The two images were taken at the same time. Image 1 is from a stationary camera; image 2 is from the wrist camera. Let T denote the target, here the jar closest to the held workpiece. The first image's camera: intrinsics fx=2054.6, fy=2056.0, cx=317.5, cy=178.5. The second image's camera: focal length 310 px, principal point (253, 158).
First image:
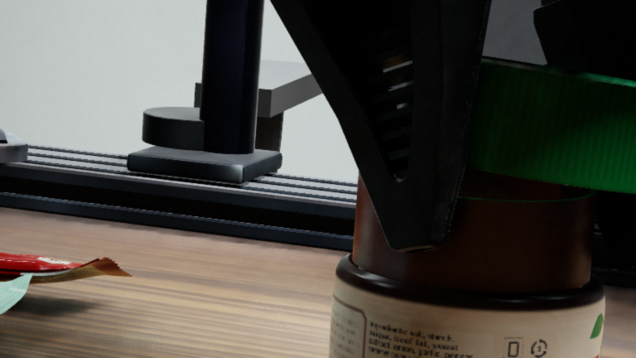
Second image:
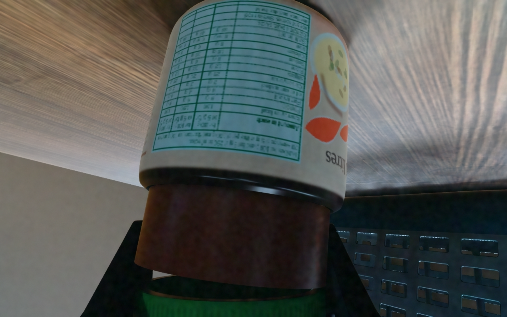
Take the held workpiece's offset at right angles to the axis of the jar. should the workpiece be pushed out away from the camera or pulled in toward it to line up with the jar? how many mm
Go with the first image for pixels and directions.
pushed out away from the camera, 13.6 mm
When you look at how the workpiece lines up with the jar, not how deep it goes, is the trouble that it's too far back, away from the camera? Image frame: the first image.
No
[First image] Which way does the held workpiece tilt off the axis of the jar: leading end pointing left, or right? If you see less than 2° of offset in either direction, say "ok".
Left
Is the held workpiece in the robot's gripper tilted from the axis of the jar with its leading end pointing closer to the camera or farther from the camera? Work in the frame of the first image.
Closer
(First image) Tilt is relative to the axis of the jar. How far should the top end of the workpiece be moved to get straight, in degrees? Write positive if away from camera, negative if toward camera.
-4°
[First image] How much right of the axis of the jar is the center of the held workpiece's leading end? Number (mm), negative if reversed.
13.1
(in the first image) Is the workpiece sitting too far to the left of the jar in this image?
No
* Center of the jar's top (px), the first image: (477, 180)
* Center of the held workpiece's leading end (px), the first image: (533, 169)
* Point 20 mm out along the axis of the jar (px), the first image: (484, 100)
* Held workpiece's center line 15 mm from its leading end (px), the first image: (543, 107)
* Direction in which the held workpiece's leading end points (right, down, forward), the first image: [-0.16, 0.98, 0.10]
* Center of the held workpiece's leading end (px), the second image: (231, 282)
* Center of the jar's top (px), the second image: (231, 270)
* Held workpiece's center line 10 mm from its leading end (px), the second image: (231, 311)
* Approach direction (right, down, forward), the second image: [0.12, -0.96, 0.25]
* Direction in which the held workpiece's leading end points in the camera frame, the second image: [0.01, -0.97, 0.24]
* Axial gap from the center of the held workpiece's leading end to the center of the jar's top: 5.9 mm
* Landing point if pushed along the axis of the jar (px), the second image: (234, 265)
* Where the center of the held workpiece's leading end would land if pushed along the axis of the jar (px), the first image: (531, 193)
